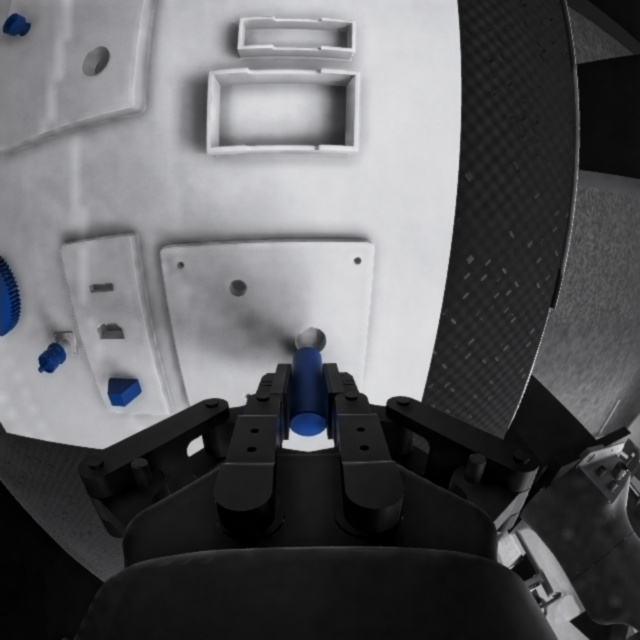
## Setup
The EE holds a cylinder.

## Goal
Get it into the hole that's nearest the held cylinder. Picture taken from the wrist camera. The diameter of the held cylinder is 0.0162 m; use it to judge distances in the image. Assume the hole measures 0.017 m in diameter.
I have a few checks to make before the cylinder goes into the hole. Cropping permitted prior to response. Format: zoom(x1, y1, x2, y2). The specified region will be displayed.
zoom(220, 310, 380, 470)
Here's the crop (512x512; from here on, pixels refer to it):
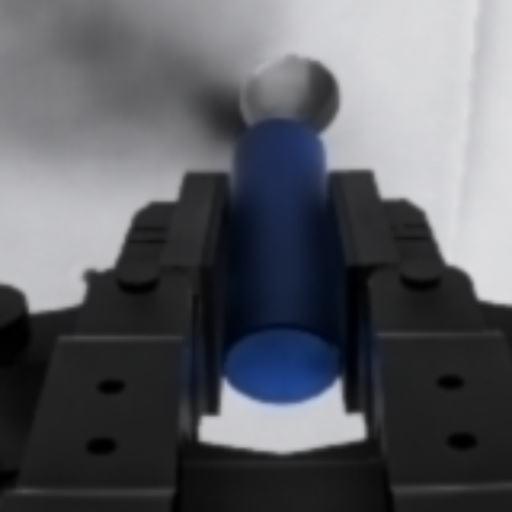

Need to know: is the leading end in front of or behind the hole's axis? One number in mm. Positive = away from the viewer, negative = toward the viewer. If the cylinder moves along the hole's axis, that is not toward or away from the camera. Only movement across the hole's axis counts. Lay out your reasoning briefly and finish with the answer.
Leading end at (278, 156), hole at (290, 101)
Gap along the axis ≈ 6.3 mm
Pushed straight in, it lands at (275, 137)
Its miss has a component of 33.3 px away from the viewer
Scale that way ≈ 4.95 px/mm
Offset = 33.3 / 4.95 = 6.7 mm
Answer: +6.7

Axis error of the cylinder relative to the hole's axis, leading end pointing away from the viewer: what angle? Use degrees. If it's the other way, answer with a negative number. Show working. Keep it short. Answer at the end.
If it were straight, the cylinder would be seen about 32° from end-on
It's seen about 35° from end-on
Its tail end leans 35 - 32 = 3° away from the viewer, so its leading end points toward the viewer
Answer: -3

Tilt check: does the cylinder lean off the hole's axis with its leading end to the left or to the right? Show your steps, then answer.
Leading end at (278, 156)
30 mm back along its center line: (280, 273)
If it were straight, that would be at (295, 263)
The difference has a component of 17.1 px to the left
At about 6.83 px/mm, that's 17.1 / 6.83 = 2.5 mm
Its tail end leans asin(2.5 / 30) = 5° that way, so its leading end points to the right
Answer: right

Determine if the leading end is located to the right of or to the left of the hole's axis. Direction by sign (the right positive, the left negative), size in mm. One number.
-3.5

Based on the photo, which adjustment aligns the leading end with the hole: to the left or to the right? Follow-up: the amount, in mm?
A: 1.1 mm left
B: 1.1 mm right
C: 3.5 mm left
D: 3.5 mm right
D

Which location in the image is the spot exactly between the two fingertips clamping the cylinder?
(279, 246)

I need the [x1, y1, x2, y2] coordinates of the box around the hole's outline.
[240, 56, 339, 143]

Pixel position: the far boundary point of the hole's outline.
(297, 143)

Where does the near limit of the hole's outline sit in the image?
(282, 56)

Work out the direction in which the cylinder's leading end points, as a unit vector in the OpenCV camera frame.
[-0.04, -0.48, 0.88]
